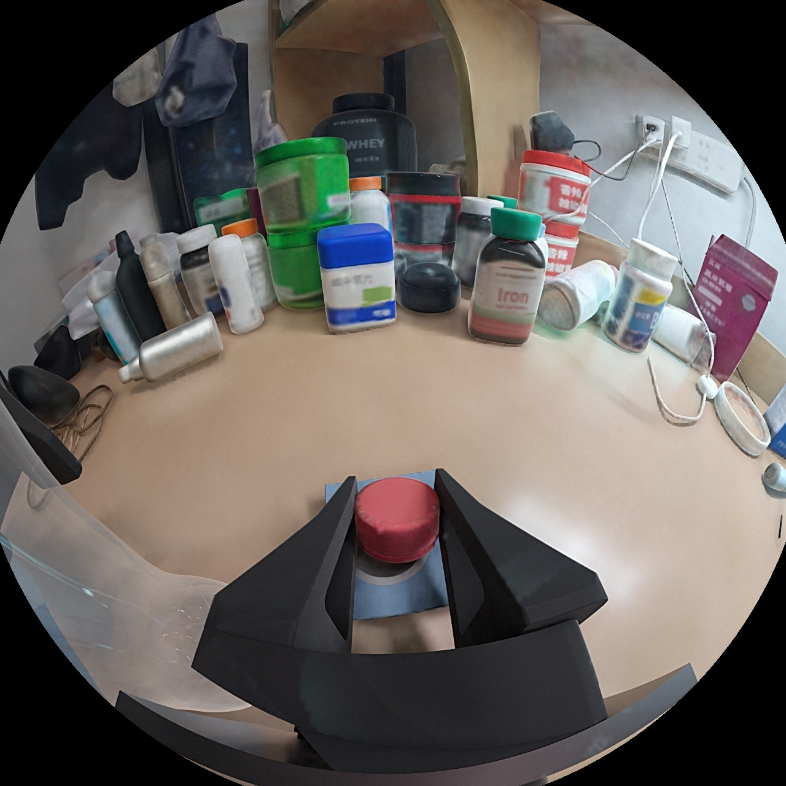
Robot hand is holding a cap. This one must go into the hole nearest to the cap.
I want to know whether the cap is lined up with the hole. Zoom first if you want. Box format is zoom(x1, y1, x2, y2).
zoom(300, 410, 500, 610)
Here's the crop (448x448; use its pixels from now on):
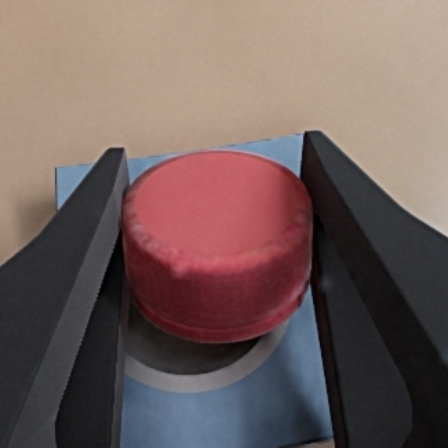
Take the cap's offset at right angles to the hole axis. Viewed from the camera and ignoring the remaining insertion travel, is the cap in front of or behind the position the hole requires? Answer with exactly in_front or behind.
in_front
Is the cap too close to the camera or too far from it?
Too close
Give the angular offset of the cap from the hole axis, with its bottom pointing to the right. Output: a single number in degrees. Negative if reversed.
-3
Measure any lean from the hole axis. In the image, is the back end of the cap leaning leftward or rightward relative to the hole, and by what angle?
Rightward, 3°
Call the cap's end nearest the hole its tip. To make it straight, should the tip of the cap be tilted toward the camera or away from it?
The tip should be tilted 26° away from the camera.
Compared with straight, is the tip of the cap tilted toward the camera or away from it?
The tip is tilted 26° toward the camera.
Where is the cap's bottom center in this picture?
(218, 275)
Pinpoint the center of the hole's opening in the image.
(187, 292)
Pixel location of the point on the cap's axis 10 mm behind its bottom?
(217, 234)
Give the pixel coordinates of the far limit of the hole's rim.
(177, 216)
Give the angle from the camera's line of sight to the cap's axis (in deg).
44
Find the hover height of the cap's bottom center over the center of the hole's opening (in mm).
12.1
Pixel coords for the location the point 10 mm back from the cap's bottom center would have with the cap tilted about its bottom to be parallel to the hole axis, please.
(217, 256)
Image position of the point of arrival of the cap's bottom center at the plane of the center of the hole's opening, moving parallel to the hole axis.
(219, 294)
